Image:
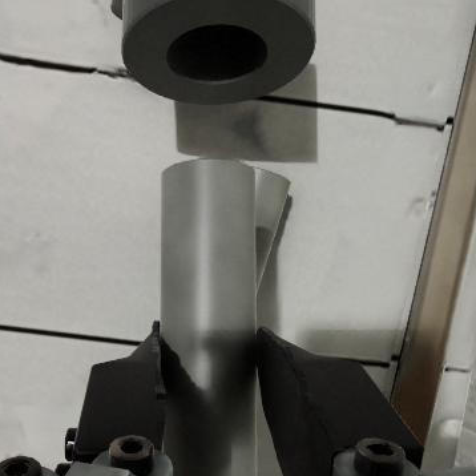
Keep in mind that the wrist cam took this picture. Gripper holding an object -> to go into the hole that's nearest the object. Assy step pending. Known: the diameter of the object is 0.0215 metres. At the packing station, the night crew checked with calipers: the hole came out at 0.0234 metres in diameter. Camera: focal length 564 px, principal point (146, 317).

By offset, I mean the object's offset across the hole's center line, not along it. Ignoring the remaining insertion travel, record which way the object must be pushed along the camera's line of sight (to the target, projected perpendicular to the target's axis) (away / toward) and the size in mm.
Toward, 2.0 mm

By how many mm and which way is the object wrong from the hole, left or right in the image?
1.7 mm left

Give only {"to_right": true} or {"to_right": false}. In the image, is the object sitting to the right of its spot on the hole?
{"to_right": false}

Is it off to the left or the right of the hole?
left

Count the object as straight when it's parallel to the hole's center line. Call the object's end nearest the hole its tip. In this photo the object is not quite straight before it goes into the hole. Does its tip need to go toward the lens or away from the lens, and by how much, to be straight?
Away from the lens, 4°

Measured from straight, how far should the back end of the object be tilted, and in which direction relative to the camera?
4°, toward the camera

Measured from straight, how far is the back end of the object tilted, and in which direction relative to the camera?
4°, away from the camera
